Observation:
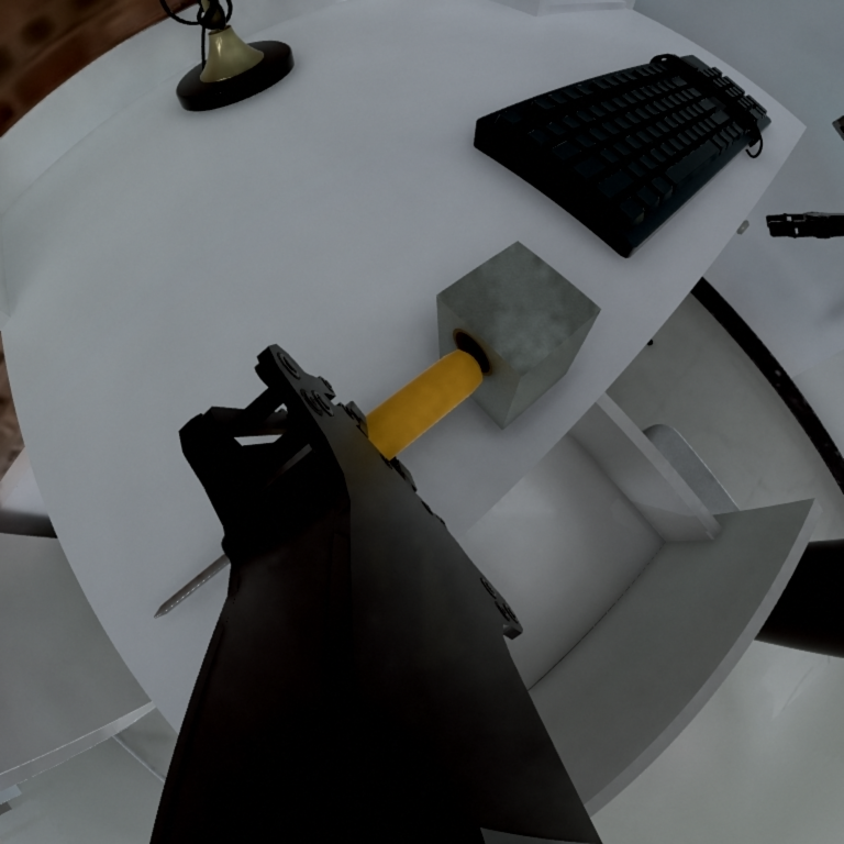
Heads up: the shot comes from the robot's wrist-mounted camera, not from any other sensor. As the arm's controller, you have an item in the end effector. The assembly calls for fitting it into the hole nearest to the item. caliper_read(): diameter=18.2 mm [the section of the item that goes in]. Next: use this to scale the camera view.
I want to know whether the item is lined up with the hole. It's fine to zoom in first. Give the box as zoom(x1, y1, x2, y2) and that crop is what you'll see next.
zoom(340, 290, 530, 480)
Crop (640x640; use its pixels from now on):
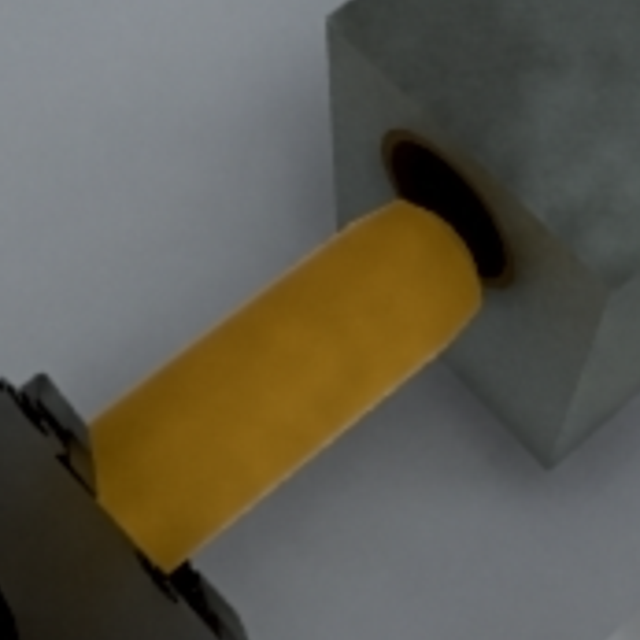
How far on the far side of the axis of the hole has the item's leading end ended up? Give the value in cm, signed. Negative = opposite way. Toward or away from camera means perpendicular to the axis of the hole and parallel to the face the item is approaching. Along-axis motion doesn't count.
0.03
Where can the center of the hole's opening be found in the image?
(446, 210)
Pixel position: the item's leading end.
(448, 246)
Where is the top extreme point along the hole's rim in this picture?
(394, 144)
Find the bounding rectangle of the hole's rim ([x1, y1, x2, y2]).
[390, 141, 505, 278]
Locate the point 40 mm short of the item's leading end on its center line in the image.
(179, 457)
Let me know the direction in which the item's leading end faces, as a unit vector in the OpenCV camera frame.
[0.77, -0.61, 0.16]
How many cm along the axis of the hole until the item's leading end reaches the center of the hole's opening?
0.25 cm
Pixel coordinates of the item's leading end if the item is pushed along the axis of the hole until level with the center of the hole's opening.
(463, 233)
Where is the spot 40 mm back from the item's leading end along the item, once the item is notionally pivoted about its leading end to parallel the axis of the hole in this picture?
(181, 458)
